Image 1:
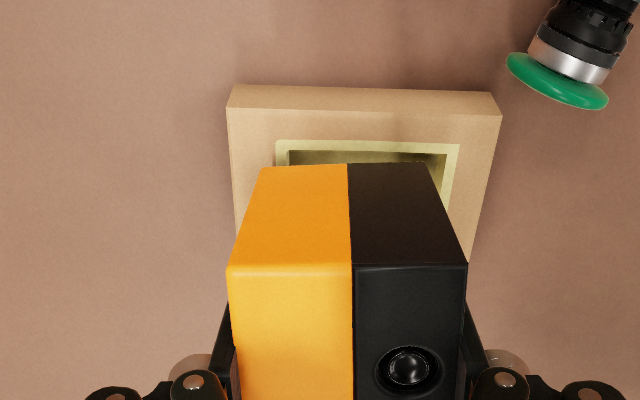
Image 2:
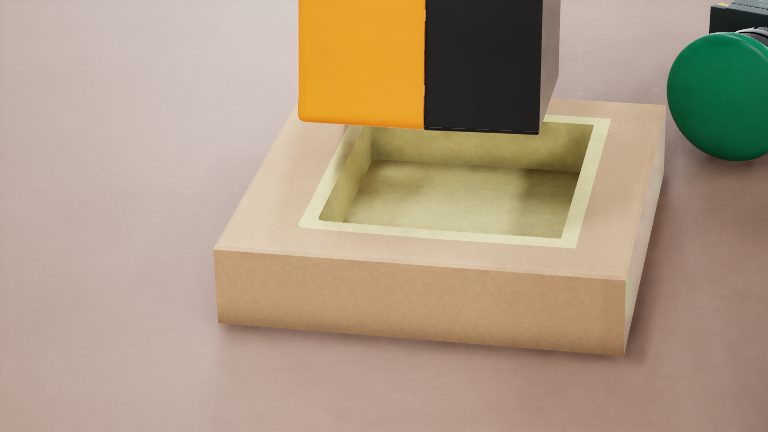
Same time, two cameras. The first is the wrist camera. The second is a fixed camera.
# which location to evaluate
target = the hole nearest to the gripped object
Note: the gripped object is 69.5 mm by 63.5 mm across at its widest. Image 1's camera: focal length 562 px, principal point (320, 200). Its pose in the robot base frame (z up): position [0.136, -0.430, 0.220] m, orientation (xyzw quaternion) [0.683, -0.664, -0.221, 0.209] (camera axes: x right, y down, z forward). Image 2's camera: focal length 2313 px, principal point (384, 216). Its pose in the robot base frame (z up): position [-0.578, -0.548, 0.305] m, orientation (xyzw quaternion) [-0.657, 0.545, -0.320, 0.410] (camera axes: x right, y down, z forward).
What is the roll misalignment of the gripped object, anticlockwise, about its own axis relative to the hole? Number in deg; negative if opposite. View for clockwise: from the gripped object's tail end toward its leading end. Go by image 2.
3

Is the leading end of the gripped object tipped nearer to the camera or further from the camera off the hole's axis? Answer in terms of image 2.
nearer

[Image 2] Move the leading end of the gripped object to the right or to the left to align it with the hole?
right

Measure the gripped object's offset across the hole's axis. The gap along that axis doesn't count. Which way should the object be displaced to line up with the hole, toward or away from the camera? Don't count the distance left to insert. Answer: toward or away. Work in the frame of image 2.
toward

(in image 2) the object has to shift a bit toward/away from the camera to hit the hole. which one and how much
toward, 4.9 mm

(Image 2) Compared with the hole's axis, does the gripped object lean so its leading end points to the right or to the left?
left

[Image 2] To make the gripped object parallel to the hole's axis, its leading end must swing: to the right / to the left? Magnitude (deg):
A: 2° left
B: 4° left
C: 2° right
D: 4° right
C
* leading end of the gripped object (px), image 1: (344, 241)
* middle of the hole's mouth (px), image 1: (361, 220)
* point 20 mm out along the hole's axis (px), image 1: (362, 250)
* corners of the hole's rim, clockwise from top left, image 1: (286, 148), (447, 153), (424, 282), (288, 277)
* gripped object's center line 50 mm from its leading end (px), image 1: (345, 312)
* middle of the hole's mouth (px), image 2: (460, 171)
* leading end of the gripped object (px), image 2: (434, 101)
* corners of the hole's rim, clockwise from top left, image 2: (371, 110), (594, 124), (560, 239), (316, 221)
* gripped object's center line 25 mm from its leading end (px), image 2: (435, 11)
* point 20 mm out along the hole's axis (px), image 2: (459, 105)
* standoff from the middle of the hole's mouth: 18.9 mm
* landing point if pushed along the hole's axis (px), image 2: (435, 163)
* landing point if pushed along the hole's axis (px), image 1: (343, 213)

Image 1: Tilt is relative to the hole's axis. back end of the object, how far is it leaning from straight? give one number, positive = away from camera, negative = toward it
-11°

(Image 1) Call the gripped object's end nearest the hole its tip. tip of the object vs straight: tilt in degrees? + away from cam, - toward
+11°
